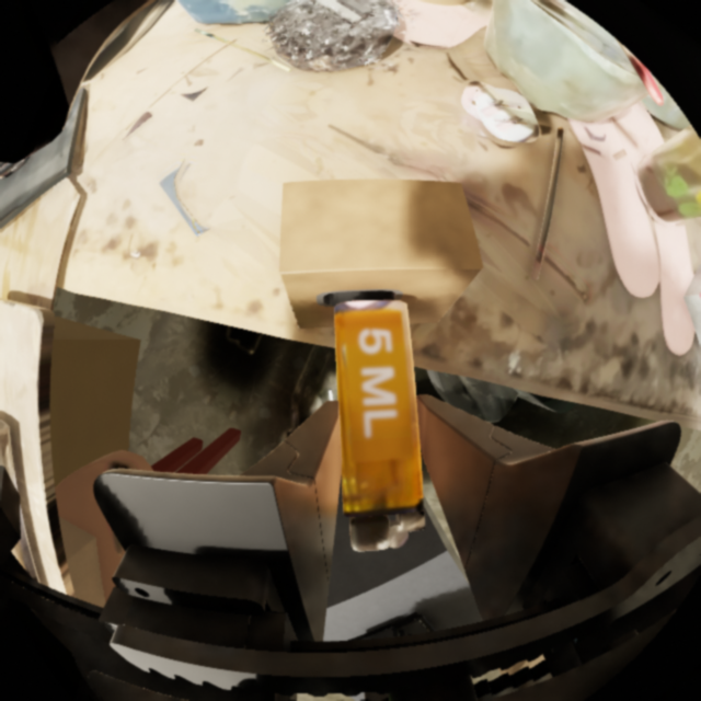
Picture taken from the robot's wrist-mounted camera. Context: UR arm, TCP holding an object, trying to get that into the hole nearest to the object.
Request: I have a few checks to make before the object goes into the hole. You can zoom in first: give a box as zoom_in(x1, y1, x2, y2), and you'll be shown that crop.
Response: zoom_in(80, 260, 450, 630)
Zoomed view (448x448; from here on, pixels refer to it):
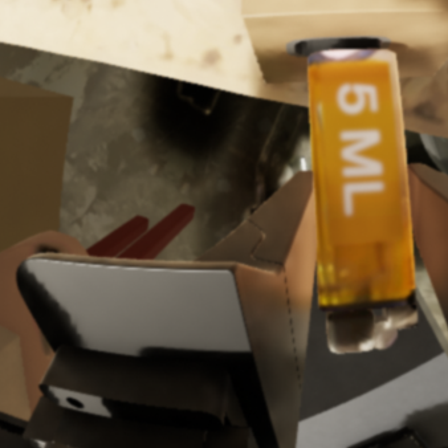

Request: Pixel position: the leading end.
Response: (351, 55)

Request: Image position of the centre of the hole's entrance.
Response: (338, 46)

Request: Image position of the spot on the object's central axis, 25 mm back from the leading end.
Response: (357, 138)

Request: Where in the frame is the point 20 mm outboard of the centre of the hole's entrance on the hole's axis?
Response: (342, 108)

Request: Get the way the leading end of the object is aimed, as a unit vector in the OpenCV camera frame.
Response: [-0.05, -0.96, 0.27]

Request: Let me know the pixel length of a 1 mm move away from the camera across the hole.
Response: 1.2

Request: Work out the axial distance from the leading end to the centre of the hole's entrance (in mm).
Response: 5.8

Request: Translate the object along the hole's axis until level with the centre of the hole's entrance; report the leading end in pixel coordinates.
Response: (349, 38)

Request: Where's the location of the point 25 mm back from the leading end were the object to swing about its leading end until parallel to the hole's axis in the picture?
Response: (358, 139)

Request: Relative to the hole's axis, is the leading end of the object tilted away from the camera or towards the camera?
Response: away

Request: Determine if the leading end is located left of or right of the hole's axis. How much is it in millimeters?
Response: 3.7 mm right

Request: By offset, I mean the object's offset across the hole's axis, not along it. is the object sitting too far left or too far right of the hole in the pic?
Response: too far right

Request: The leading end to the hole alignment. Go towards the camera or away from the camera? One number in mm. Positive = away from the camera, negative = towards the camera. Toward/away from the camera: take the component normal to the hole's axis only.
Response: 6.1

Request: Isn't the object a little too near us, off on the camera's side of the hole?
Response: Yes
